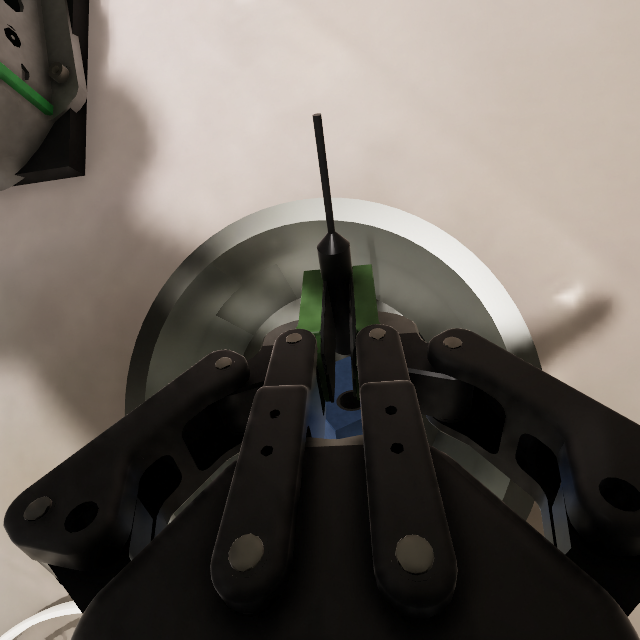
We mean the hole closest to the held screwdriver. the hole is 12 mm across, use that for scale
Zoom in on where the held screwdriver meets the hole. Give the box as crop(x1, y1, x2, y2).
crop(240, 240, 430, 430)
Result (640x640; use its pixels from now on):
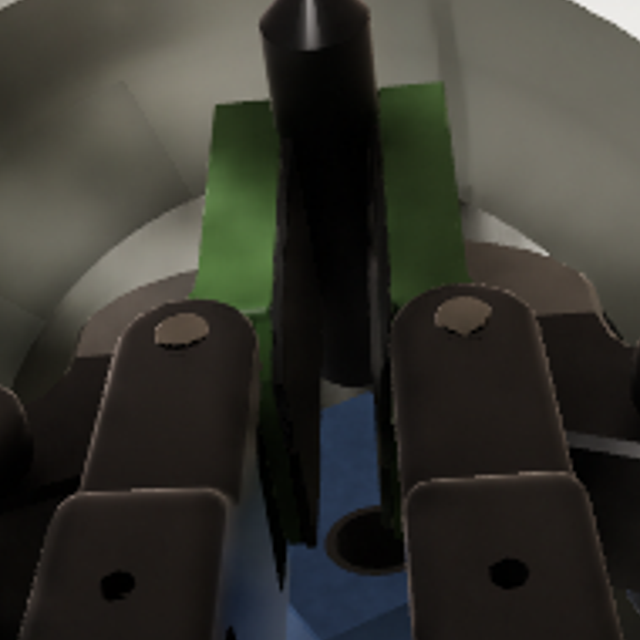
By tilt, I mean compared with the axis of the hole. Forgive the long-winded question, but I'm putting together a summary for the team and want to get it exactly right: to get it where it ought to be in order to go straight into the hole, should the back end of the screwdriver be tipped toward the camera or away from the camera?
Away
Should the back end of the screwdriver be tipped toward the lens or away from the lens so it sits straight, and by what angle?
Away from the lens, 15°
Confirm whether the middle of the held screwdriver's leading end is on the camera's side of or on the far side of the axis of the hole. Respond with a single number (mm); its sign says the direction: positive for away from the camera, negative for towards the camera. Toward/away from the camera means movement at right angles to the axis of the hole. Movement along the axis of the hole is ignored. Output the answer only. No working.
-0.5
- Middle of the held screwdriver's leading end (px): [358, 370]
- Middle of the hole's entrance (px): [380, 539]
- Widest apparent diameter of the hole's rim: 92 px
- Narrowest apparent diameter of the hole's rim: 58 px
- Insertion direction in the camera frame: [0.14, 0.89, 0.44]
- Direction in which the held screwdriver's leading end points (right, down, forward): [0.13, 0.74, 0.66]
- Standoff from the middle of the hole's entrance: 26.2 mm
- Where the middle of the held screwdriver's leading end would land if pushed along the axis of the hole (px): [379, 541]
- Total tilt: 15°
